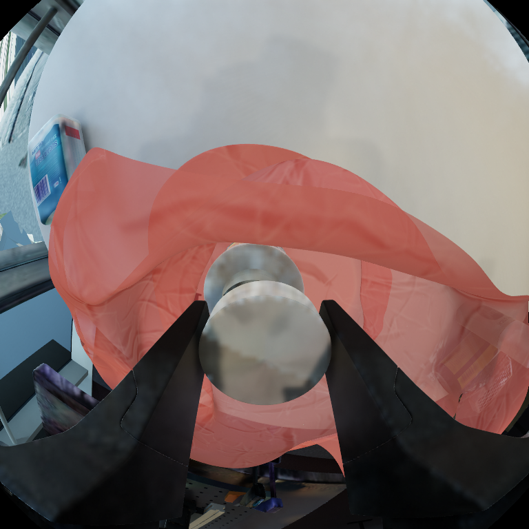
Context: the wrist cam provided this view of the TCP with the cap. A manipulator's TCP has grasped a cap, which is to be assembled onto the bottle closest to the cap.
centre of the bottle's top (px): (252, 313)
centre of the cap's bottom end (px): (264, 335)
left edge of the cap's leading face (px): (207, 334)
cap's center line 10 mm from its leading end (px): (265, 351)
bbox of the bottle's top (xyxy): [218, 280, 287, 343]
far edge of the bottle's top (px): (253, 343)
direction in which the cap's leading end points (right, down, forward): [-0.02, -0.20, 0.98]
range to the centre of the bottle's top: 10.7 cm
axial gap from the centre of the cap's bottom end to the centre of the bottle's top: 25.5 mm
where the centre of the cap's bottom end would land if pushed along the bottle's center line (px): (263, 308)
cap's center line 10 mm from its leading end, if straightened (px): (265, 351)
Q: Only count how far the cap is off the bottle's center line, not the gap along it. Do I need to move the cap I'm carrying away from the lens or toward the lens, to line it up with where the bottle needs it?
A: I need to move it away from the lens.
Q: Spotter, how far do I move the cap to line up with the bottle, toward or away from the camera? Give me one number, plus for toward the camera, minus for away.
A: -2.6 mm
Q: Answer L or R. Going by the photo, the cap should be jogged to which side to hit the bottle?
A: L
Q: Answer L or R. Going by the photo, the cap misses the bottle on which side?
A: R
